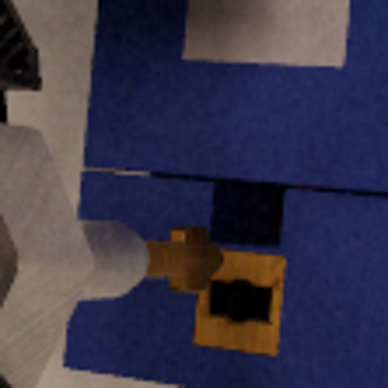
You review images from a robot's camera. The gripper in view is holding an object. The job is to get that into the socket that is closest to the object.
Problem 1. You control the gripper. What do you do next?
Shift the object 7 mm down in the image and 2 mm farther from the camera. Then push it straight in.
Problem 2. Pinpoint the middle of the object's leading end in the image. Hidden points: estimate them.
(217, 258)
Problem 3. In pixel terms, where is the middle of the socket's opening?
(238, 300)
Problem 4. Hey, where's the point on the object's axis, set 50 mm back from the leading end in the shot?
(16, 259)
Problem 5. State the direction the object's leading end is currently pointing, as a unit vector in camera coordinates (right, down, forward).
[0.42, 0.03, 0.91]
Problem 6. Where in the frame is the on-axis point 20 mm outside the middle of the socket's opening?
(173, 303)
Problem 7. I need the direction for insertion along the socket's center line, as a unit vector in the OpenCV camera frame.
[0.41, 0.04, 0.91]
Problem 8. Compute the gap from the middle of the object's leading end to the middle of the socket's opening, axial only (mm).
9 mm
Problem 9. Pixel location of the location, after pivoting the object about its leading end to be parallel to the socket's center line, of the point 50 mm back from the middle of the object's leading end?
(19, 255)
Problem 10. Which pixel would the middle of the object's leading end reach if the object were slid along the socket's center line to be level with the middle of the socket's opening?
(246, 259)
